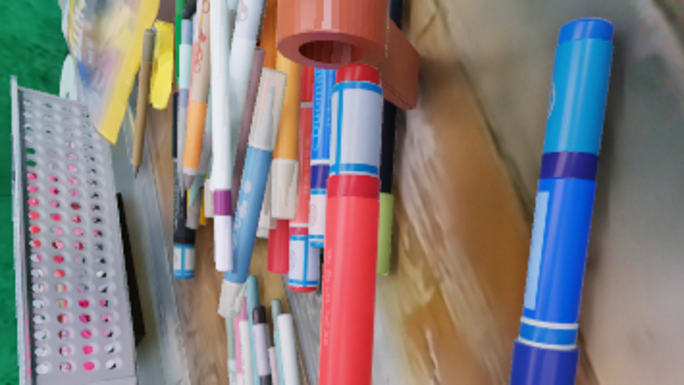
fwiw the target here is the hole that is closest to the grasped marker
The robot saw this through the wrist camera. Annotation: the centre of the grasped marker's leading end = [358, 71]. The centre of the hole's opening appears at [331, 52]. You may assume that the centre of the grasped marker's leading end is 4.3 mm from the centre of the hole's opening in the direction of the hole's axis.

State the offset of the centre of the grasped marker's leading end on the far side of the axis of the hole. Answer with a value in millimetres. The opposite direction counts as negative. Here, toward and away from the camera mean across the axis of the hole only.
1.6
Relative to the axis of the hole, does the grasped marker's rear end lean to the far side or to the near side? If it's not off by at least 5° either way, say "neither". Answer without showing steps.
neither
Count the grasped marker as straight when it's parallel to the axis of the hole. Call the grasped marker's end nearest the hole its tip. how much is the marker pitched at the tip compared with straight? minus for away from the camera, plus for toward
-4°
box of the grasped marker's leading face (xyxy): [336, 61, 381, 79]
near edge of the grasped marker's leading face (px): [359, 61]
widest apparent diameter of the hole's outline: 66 px
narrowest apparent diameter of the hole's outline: 23 px
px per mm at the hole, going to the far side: 1.2
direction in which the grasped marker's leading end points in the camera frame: [0.04, -1.00, -0.04]
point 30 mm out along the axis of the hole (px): [327, 153]
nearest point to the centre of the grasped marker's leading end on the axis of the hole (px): [331, 67]
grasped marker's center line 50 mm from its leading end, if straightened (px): [350, 234]
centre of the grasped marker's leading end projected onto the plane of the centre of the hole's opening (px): [359, 56]
